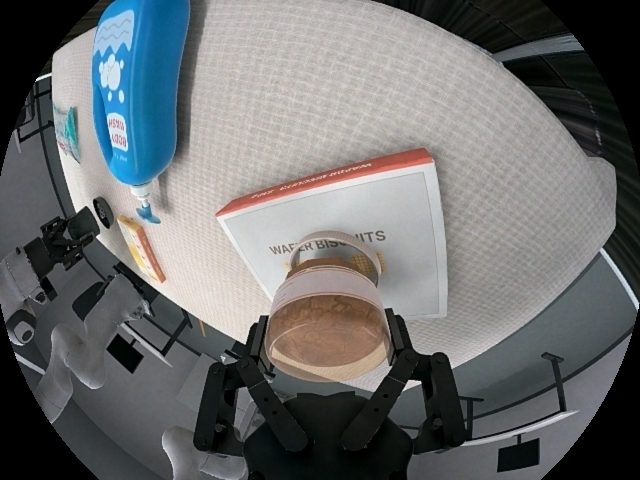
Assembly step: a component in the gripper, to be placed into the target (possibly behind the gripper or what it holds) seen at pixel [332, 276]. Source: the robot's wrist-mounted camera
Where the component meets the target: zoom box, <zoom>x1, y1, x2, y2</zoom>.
<zoom>210, 170, 440, 400</zoom>
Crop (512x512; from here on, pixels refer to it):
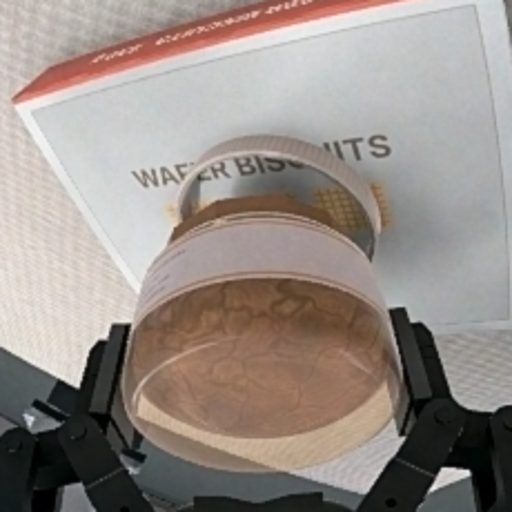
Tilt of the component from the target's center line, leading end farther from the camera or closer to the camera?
farther
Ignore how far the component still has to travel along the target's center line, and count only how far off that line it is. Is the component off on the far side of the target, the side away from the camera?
Yes
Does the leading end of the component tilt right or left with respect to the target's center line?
left
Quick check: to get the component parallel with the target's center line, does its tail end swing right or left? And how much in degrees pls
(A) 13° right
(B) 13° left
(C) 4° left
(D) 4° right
B
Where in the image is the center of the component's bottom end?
(259, 277)
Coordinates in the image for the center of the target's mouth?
(272, 236)
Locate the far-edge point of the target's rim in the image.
(253, 291)
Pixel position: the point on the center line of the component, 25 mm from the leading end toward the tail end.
(260, 327)
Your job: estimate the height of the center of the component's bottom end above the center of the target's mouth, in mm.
18.6
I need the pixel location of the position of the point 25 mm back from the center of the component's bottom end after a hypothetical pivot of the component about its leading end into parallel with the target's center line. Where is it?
(240, 331)
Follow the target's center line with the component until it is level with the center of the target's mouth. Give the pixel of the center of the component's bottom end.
(271, 242)
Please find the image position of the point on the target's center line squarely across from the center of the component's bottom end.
(260, 270)
